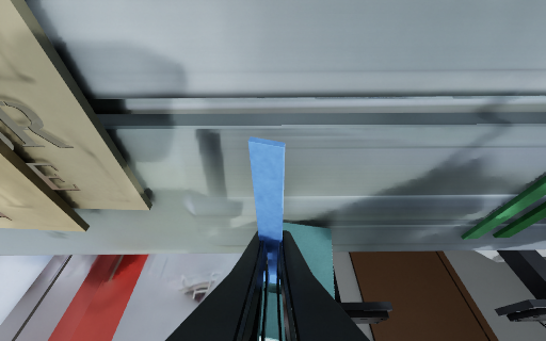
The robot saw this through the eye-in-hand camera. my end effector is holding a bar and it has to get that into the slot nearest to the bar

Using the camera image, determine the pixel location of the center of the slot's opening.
(273, 289)
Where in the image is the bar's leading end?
(272, 280)
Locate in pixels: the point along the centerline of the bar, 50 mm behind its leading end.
(271, 223)
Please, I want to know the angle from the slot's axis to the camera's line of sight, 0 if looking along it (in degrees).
14°
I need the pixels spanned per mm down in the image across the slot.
2.0
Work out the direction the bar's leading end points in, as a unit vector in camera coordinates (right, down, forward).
[0.01, 0.79, 0.61]
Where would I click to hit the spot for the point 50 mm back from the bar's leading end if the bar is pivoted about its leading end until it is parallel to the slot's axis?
(272, 237)
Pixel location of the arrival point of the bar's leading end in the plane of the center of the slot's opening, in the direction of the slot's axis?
(272, 283)
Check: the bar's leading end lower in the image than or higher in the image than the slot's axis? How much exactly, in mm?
higher, 2.8 mm
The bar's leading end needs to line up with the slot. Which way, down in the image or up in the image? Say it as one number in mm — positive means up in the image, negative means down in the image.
-2.8
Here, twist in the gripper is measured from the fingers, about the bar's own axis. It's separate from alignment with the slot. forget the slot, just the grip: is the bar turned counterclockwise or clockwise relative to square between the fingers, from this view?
clockwise
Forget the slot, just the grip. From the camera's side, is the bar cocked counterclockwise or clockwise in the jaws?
clockwise
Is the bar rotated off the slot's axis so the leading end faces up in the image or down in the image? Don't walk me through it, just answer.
down
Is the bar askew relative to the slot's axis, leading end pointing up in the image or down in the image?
down
